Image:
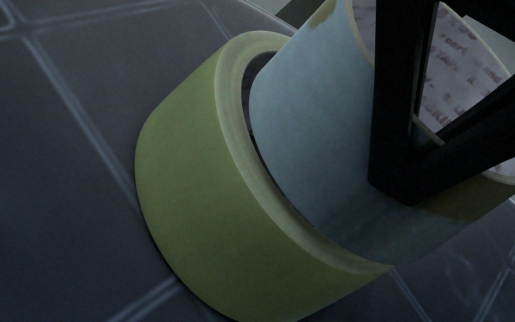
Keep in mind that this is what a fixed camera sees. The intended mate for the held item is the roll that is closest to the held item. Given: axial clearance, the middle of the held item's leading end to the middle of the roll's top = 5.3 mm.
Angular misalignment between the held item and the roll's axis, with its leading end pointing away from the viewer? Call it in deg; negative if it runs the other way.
1
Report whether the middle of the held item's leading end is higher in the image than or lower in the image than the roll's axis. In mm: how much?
lower, 8.1 mm
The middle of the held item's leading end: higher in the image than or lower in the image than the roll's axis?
lower
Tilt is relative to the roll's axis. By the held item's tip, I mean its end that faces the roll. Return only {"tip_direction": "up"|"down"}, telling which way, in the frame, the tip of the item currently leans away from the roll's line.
{"tip_direction": "down"}
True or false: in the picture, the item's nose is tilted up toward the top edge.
False
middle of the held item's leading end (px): x=349, y=154
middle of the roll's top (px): x=326, y=142
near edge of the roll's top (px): x=252, y=192
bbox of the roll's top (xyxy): [216, 28, 418, 273]
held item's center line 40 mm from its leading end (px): x=429, y=85
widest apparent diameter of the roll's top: 280 px
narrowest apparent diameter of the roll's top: 150 px
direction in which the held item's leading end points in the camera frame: [-0.61, 0.59, 0.52]
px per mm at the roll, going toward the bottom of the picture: 2.8
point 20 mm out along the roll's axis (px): x=366, y=113
